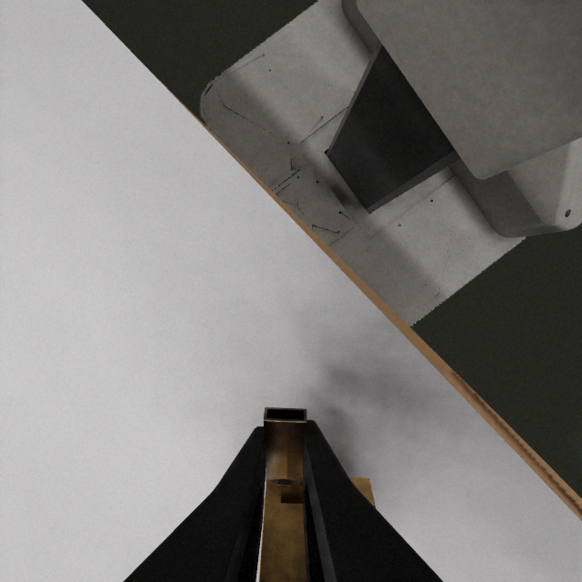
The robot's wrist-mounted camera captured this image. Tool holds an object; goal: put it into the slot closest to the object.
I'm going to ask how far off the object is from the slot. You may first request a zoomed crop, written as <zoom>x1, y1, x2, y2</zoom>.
<zoom>200, 390, 360, 550</zoom>
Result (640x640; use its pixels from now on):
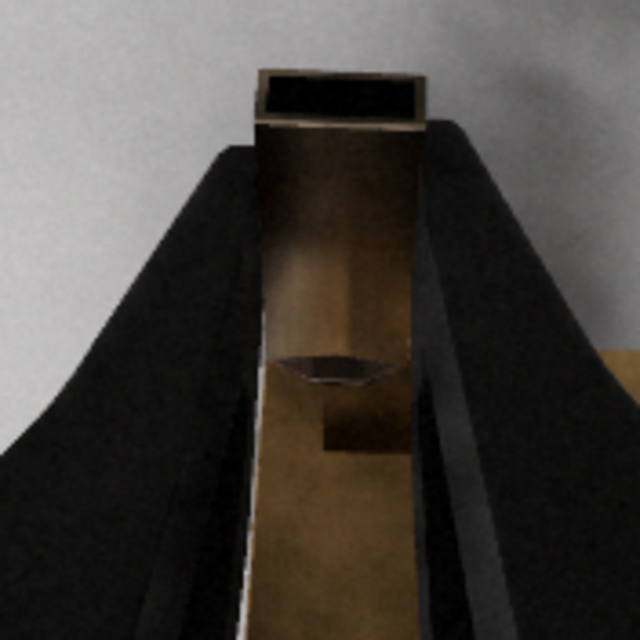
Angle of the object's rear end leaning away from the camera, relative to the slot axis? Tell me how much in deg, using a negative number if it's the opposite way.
-9
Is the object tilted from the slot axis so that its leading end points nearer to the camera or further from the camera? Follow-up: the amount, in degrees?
further, 9°
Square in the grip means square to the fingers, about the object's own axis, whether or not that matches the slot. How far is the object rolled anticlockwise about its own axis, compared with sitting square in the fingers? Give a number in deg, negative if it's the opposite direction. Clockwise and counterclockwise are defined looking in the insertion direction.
-1
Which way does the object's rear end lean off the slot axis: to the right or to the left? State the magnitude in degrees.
0°
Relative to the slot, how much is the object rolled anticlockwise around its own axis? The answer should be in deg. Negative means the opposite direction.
-2
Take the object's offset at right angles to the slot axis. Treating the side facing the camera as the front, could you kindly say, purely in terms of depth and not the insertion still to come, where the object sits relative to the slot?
Behind it
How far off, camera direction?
3 mm too far from the camera.
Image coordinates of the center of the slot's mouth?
(401, 418)
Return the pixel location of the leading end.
(337, 359)
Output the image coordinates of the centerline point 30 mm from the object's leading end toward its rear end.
(340, 158)
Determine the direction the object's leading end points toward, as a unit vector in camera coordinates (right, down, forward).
[-0.02, 0.81, 0.59]
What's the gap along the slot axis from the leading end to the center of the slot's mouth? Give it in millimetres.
2 mm
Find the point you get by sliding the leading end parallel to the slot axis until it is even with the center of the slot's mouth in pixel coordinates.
(337, 377)
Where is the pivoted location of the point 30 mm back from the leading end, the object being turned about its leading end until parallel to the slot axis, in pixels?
(345, 102)
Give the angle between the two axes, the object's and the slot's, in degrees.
9°
